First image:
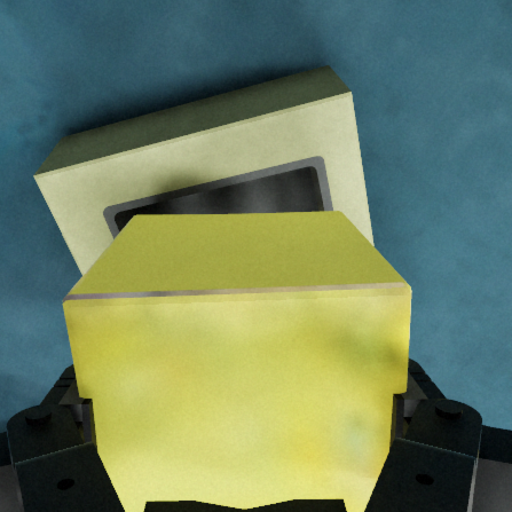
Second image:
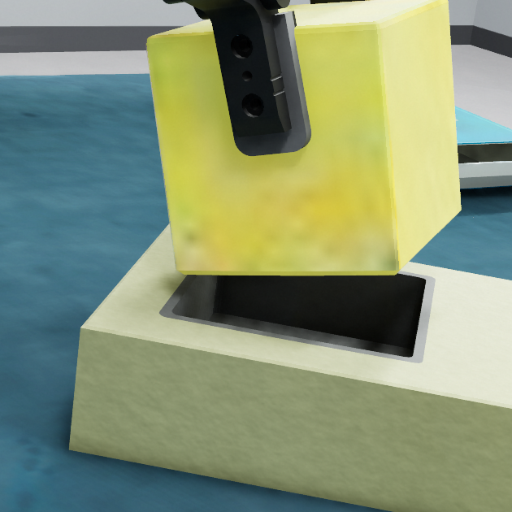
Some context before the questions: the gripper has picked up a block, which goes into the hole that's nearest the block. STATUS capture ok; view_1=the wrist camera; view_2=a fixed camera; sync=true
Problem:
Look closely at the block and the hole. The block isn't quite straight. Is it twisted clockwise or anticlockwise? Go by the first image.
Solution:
clockwise

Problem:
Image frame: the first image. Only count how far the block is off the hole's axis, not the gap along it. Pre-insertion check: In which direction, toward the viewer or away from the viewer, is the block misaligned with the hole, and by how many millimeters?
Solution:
Away from the viewer, 3.1 mm

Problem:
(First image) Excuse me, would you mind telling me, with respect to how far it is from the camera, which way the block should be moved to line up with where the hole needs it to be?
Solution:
Nearer the camera

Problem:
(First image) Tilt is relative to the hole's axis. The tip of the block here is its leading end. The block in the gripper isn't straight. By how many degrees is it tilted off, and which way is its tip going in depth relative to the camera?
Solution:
15°, tip away from the camera

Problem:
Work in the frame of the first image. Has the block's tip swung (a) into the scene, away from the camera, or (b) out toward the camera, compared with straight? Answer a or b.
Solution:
a

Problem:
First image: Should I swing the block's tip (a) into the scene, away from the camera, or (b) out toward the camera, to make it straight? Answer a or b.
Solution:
b
